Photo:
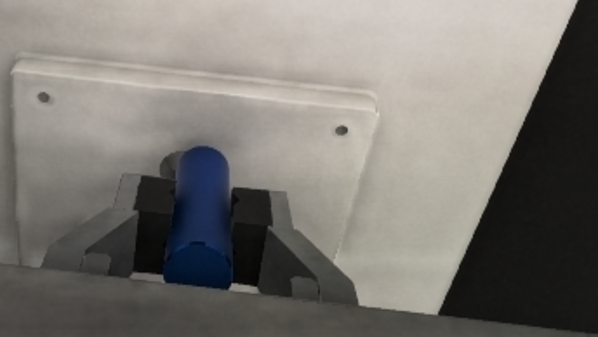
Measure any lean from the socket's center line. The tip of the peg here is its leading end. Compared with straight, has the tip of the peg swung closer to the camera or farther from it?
farther
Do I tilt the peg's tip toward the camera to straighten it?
Yes.
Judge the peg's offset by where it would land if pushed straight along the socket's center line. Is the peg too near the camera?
Yes
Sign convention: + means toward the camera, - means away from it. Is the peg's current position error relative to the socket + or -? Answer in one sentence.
The error is +.
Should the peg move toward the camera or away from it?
away
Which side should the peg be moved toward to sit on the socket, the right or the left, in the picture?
left
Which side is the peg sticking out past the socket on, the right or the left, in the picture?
right
